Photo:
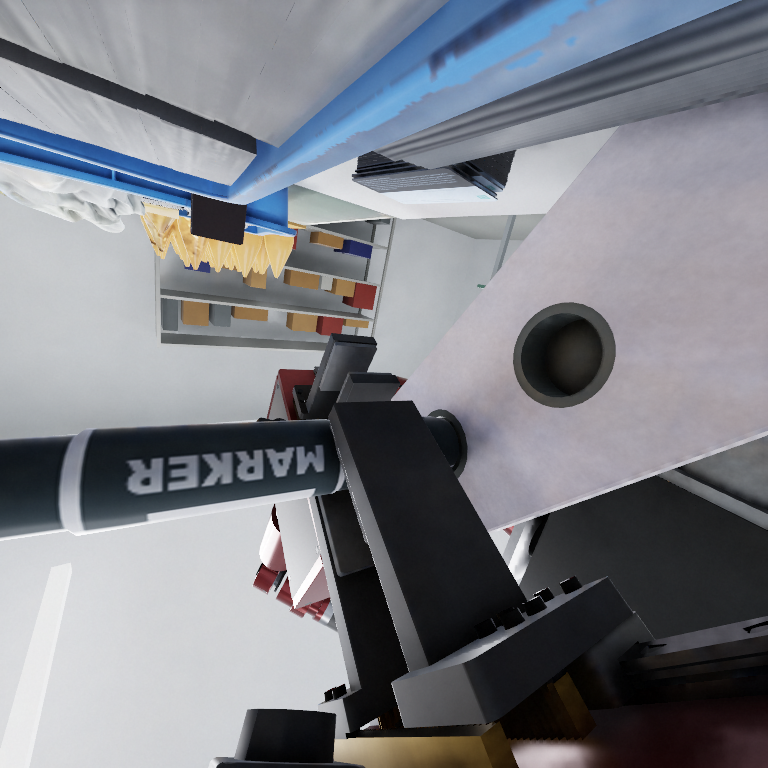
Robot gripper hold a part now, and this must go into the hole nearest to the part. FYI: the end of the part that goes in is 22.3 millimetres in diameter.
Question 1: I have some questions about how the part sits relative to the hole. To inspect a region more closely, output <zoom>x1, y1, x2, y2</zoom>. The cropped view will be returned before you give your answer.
<zoom>220, 270, 550, 600</zoom>
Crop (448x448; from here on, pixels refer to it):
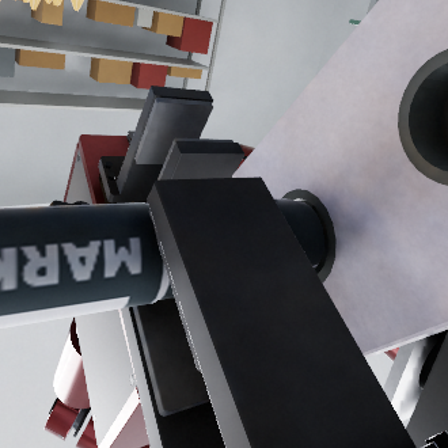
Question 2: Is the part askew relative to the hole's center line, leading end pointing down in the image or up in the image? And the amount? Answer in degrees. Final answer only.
0°
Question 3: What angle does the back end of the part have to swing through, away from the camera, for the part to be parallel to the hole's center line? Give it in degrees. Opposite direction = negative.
1
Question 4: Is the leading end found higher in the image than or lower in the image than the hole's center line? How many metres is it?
0.0004 m higher
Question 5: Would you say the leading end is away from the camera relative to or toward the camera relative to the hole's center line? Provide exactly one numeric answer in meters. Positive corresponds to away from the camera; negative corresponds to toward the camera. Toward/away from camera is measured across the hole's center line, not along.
-0.0020
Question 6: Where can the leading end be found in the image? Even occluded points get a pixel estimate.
[299, 236]
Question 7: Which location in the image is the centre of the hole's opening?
[300, 238]
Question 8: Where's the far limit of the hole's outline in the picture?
[276, 240]
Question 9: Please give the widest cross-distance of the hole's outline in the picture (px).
80
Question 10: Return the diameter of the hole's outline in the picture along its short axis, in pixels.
51
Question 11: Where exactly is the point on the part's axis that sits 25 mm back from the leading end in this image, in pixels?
[226, 244]
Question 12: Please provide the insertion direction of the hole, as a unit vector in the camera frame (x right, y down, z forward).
[0.86, 0.02, 0.50]
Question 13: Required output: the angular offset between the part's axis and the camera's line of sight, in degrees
50
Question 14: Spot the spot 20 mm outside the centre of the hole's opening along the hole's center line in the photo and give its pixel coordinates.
[244, 243]
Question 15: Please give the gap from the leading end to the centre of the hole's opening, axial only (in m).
0.0022
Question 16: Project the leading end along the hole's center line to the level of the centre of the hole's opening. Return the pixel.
[304, 236]
